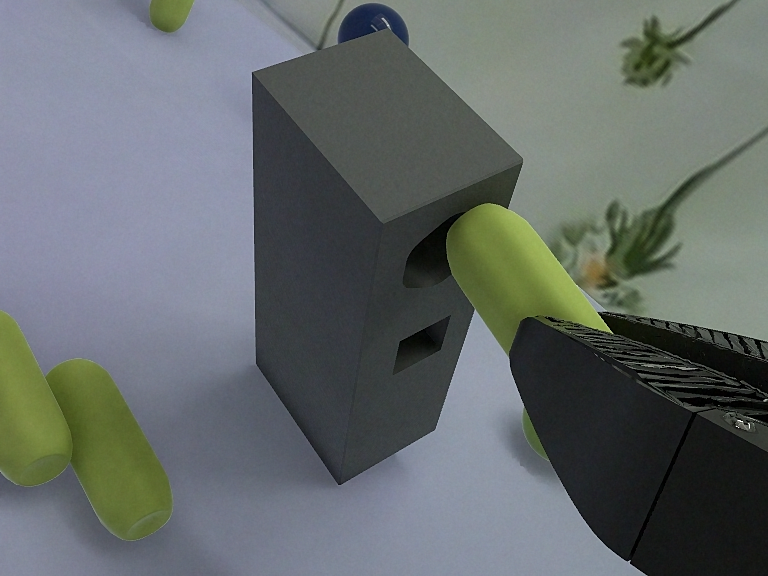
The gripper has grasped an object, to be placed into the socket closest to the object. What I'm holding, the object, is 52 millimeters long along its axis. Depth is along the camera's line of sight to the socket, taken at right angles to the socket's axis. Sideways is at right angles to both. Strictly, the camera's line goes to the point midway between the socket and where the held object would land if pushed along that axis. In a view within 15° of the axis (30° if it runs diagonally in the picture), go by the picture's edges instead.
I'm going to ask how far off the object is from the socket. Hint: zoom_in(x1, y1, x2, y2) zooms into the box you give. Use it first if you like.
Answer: zoom_in(310, 90, 610, 390)
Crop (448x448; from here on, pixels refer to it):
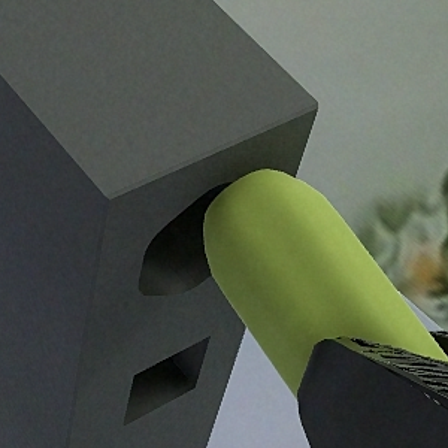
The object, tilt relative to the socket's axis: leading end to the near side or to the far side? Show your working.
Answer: If it were straight, the object would be seen about 63° from end-on
It's seen about 67° from end-on
Its back end leans 67 - 63 = 4° to the far side, so its leading end points to the near side
So: Near side
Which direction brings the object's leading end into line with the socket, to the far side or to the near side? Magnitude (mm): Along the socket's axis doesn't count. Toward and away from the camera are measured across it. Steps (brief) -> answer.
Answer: Leading end at (240, 197), socket at (202, 240)
Gap along the axis ≈ 1.0 mm
Pushed straight in, it lands at (236, 192)
Its miss has a component of 13.0 px to the near side
Scale that way ≈ 2.87 px/mm
Offset = 13.0 / 2.87 = 4.5 mm
So: Far side, 4.5 mm
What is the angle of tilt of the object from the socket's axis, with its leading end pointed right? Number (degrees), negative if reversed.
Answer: 7
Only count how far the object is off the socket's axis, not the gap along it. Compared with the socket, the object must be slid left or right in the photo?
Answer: Left
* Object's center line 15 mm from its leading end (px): (294, 271)
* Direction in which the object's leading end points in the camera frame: [-0.50, -0.77, 0.39]
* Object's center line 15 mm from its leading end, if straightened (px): (301, 263)
